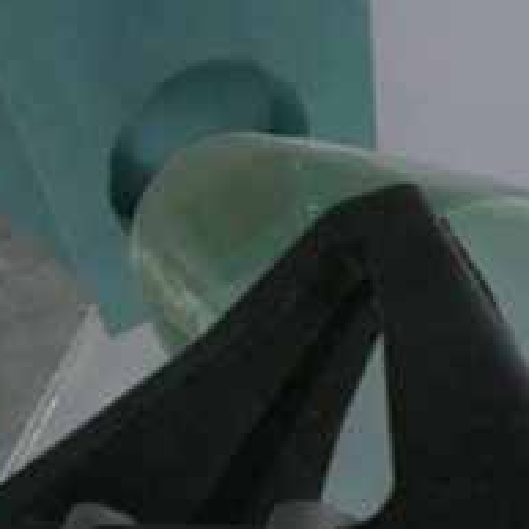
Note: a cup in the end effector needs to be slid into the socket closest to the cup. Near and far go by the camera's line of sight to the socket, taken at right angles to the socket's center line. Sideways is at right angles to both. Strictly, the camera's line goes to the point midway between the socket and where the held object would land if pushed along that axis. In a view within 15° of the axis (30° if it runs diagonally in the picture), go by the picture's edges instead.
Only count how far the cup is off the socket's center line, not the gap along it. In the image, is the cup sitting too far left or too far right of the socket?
Left
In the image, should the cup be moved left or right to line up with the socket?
Right
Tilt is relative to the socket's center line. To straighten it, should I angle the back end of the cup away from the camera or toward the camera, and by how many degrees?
Away from the camera, 7.3 degrees
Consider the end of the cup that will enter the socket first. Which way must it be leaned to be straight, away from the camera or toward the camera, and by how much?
Toward the camera, 7.3°
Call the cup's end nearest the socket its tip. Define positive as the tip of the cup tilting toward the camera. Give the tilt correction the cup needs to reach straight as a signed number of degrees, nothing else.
7.3
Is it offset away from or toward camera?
Away
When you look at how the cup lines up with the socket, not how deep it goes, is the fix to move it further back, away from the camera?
No
